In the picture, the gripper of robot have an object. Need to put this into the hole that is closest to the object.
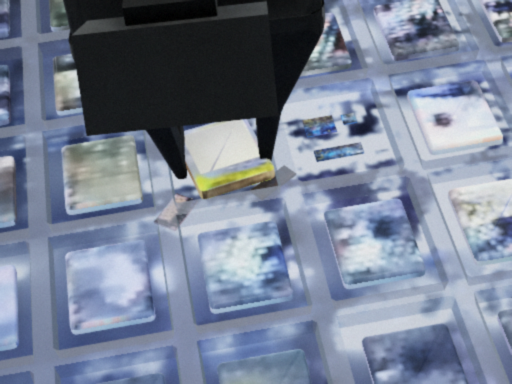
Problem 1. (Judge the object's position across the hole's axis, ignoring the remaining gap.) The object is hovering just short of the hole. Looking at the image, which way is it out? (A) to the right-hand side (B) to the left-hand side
A

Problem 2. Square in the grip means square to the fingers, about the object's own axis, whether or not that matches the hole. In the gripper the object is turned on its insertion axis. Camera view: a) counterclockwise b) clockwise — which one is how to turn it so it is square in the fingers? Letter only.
b

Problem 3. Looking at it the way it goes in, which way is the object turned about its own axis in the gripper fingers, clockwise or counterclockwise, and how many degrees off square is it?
16.9° counterclockwise

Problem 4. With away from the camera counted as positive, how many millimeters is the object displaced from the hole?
-8.8 mm

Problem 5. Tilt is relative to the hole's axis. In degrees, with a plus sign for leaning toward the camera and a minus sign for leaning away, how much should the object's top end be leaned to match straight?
+3.4°

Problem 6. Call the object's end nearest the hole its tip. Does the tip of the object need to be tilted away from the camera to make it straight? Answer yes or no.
yes

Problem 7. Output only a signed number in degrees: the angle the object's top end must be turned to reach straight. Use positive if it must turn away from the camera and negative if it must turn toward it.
-3.4

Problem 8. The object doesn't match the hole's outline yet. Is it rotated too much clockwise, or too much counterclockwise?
It's rotated too much counterclockwise.

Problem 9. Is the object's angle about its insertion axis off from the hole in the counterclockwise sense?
Yes.
